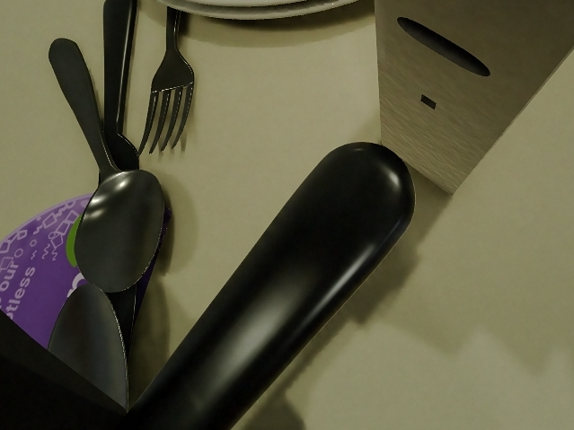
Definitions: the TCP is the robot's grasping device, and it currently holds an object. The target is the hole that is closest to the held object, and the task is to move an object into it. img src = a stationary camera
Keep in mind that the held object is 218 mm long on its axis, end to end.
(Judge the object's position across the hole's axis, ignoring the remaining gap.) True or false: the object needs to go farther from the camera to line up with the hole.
False
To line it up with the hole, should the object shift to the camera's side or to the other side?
the camera's side
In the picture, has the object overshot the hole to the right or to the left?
It has overshot to the right.
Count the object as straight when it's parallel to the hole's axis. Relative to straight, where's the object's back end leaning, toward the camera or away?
It's leaning away from the camera.
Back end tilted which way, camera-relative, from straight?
Away from the camera.
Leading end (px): x=393, y=152
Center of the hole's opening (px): x=441, y=45
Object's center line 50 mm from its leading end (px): x=212, y=384
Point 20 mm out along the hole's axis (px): x=384, y=114
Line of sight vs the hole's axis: 59.3 degrees
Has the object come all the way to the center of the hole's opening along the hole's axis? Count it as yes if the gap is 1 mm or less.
No
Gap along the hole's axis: 24.0 mm
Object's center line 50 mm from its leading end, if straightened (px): x=202, y=395
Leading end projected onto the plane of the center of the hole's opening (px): x=459, y=68
